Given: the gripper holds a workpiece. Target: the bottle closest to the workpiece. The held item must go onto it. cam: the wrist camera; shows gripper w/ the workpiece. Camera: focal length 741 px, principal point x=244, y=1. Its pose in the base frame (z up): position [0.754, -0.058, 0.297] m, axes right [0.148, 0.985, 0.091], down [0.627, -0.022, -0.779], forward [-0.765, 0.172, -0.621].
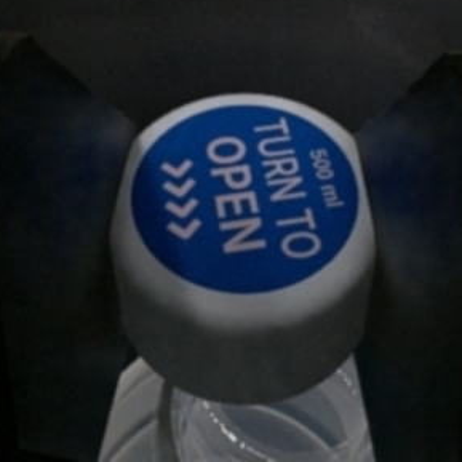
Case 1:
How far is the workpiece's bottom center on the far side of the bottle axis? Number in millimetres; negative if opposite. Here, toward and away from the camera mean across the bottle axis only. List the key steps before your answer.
Bottom at x=245, y=272, bottle at x=294, y=351
Gap along the axis ≈ 4.5 mm
Pushed straight on, it lands at x=241, y=292
Its miss has a component of 43.9 px further from the camera
Scale that way ≈ 7.77 px/mm
Offset = 43.9 / 7.77 = 5.6 mm
Final answer: 5.6
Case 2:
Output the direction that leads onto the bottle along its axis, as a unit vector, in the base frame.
[0.00, 0.00, -1.00]
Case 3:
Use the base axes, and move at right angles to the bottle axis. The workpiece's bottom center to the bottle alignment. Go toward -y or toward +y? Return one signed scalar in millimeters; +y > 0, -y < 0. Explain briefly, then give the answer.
Move to the right ≈ 7.7 mm, along [0.37, 0.93, 0.00]
Move further from the camera ≈ -5.7 mm, along [-0.93, 0.37, 0.00]
y: 7.7 × 0.93 + -5.7 × 0.37 = 5.1 mm
Final answer: 5.1
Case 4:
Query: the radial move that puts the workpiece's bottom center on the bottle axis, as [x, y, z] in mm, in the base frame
[8.1, 5.1, 0.0]
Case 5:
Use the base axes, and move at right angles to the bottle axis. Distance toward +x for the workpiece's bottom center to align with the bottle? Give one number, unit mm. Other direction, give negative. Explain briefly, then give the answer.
Move to the right ≈ 7.7 mm, along [0.37, 0.93, 0.00]
Move further from the camera ≈ -5.7 mm, along [-0.93, 0.37, 0.00]
x: 7.7 × 0.37 + -5.7 × -0.93 = 8.2 mm
Final answer: 8.2
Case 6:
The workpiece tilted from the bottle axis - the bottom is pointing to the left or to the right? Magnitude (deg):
right, 5°
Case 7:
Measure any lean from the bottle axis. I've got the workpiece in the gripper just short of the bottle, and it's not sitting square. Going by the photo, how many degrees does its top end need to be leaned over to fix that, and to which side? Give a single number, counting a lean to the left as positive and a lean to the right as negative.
-5°
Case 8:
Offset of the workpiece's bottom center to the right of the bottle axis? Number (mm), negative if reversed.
-7.7
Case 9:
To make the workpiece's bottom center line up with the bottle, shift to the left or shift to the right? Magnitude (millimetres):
right, 7.7 mm
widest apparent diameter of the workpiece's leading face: 258 px
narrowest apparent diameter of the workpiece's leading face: 235 px
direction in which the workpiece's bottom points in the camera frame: [0.00, 0.78, 0.63]
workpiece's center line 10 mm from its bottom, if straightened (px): x=253, y=223
